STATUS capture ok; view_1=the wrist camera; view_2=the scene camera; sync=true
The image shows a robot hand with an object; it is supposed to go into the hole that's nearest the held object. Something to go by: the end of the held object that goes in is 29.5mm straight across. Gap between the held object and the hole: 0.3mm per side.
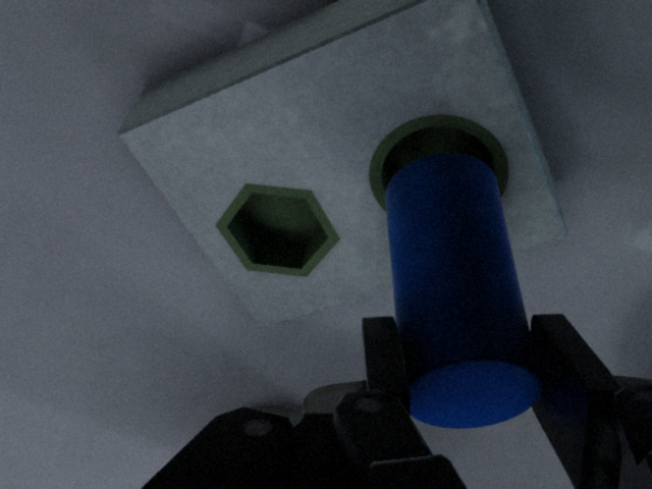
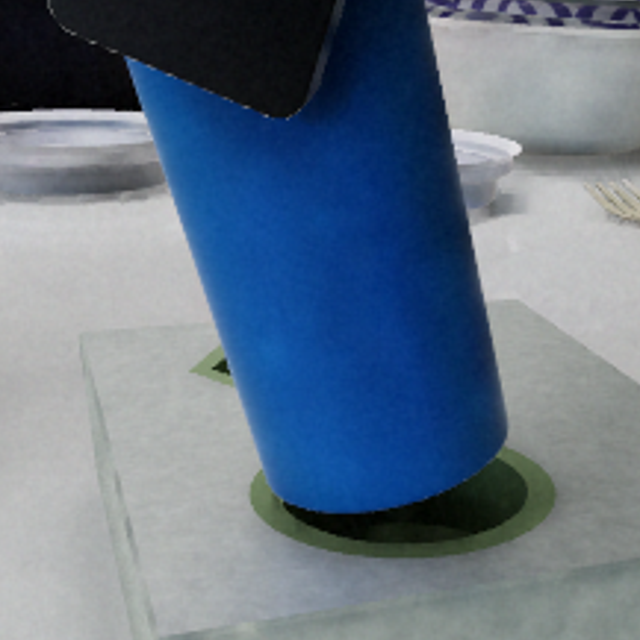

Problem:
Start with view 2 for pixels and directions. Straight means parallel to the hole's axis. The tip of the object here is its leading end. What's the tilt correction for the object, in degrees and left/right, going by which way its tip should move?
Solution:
12.4° left

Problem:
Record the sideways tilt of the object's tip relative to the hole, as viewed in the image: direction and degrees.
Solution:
Right, 12.4°

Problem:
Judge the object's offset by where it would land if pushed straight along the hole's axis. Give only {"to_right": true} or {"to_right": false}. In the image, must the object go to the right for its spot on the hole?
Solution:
{"to_right": true}

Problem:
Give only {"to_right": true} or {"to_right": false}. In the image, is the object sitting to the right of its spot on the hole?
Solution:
{"to_right": false}

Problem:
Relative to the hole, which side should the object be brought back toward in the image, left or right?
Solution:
Right

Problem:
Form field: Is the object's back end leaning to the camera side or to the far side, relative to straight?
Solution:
The back end leans 4.7° to the camera side.

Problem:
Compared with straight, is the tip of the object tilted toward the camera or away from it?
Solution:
The tip is tilted 4.7° away from the camera.

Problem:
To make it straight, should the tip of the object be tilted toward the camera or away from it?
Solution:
The tip should be tilted 4.7° toward the camera.
